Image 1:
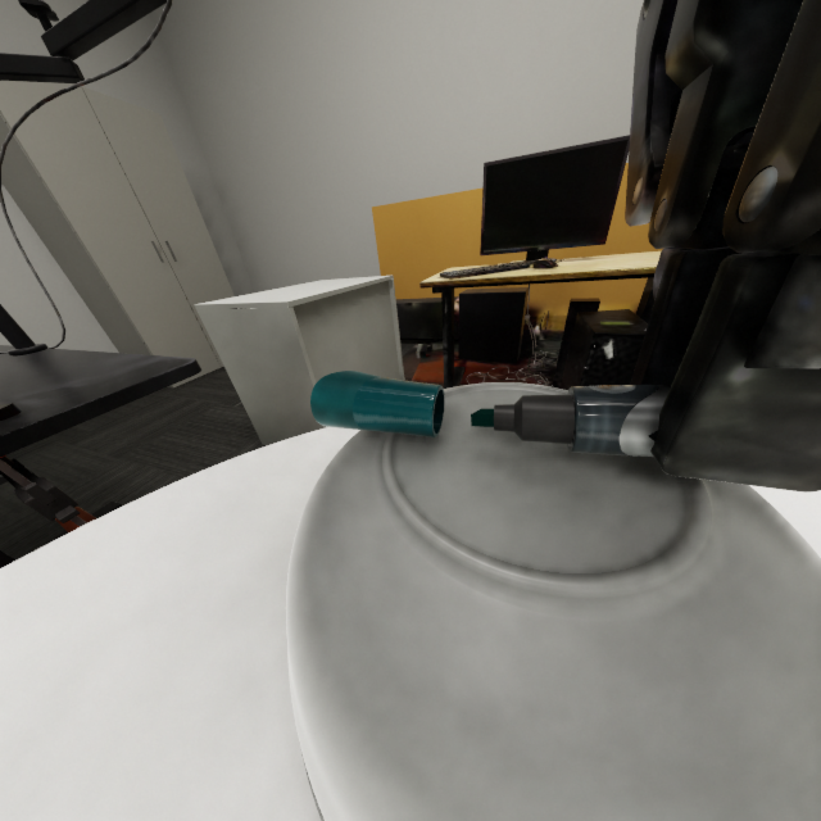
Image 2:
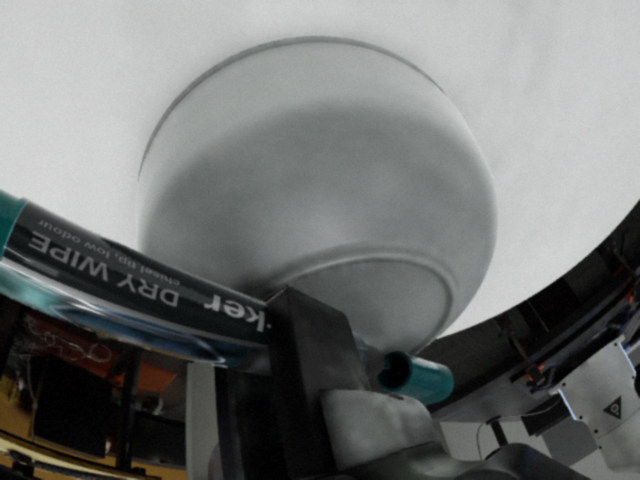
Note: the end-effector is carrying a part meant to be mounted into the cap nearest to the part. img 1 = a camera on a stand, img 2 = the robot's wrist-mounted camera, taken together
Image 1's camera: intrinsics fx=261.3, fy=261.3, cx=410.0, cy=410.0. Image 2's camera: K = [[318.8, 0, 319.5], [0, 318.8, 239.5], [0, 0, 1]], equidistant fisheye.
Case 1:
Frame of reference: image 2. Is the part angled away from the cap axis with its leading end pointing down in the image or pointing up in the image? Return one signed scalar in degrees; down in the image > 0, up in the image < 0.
-5
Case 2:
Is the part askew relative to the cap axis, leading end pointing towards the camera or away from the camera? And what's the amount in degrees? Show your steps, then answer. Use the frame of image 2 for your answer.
Leading end at (386, 364)
50 mm back along its center line: (282, 342)
If it were straight, that would be at (277, 321)
The difference has a component of 11.6 px towards the camera
At about 2.44 px/mm, that's 11.6 / 2.44 = 4.8 mm
Its rear end leans asin(4.8 / 50) = 6° that way, so its leading end points away from the camera
Final answer: 6 deg away
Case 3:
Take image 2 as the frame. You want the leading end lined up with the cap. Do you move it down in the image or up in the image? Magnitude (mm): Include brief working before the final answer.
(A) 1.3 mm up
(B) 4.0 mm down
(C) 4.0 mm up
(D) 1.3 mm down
Leading end at (386, 364), cap at (393, 371)
Gap along the axis ≈ 10.3 mm
Pushed straight in, it lands at (400, 369)
Its miss has a component of 3.5 px up in the image
Scale that way ≈ 2.61 px/mm
Offset = 3.5 / 2.61 = 1.3 mm
Final answer: D
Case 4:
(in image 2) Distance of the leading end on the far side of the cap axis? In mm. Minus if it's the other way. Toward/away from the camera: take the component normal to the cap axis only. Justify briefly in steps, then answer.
Image 2: leading end at (386, 364), cap at (393, 371)
Image 1: leading end at (472, 418), cap at (439, 411)
Let g be the gap along the axis, d the offset away from image 2's camera, and s the offset downward in image 2
s ≈ -1.4 mm
In image 2 it looks 3.3 mm out along the axis: 0.54 g + 0.84 d + 0.01 s = 3.3
In image 1 it looks 9.5 mm out along the axis: 0.98 g + 0.21 d + 0.04 s = 9.5
Solving: g = 10.3 mm, d = -2.7 mm
Final answer: -2.7
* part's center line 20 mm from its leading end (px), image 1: (551, 420)
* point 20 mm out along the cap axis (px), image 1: (507, 419)
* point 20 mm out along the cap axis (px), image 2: (363, 360)
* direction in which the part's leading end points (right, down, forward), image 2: [0.64, 0.40, 0.66]
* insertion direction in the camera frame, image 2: [0.68, 0.47, 0.56]
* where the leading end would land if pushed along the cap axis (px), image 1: (436, 414)
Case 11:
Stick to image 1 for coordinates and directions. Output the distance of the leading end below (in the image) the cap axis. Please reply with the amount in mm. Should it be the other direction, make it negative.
+0.8
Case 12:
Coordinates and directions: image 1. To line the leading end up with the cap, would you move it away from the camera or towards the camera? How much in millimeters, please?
3.0 mm away
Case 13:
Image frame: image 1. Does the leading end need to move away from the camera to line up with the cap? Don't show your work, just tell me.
yes
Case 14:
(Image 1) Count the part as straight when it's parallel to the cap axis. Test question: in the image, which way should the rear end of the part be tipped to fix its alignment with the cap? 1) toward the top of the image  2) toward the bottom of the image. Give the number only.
2
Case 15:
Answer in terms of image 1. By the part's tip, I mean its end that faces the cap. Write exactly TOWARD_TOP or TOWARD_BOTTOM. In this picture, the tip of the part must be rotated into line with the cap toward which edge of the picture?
TOWARD_TOP
